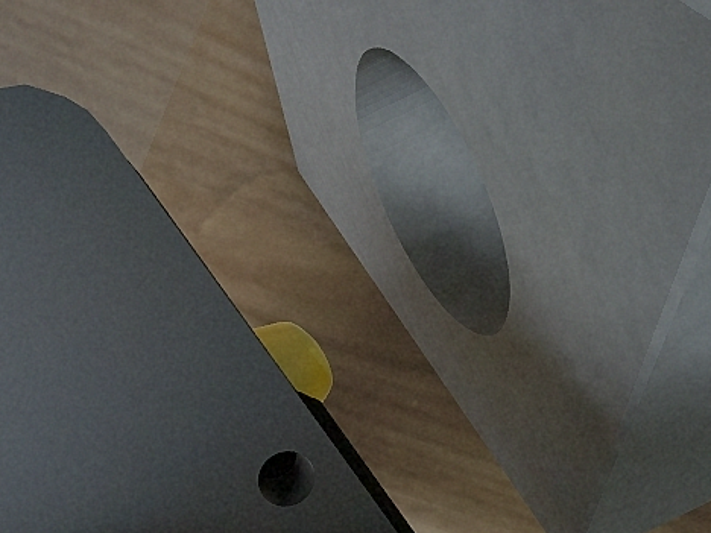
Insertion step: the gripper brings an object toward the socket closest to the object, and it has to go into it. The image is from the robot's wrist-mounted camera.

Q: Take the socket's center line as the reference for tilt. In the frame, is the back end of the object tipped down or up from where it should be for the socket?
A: down

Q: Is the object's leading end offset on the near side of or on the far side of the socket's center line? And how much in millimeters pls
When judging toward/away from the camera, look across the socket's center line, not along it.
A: 3 mm to the far side

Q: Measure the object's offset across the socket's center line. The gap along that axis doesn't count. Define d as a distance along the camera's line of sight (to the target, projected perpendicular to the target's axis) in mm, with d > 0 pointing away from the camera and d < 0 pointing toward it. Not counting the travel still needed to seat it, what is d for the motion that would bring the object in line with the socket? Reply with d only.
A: -3

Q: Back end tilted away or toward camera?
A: away

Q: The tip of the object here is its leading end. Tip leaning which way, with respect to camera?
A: Toward the camera.
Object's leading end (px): [319, 346]
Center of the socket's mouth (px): [424, 200]
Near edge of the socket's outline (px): [475, 162]
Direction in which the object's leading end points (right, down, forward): [0.81, -0.58, -0.06]
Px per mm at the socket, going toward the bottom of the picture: 5.2
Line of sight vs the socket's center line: 72°
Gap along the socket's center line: 30 mm
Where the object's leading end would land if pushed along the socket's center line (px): [456, 279]
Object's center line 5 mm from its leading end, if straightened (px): [296, 357]
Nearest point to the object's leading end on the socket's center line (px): [283, 267]
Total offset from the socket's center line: 17 mm
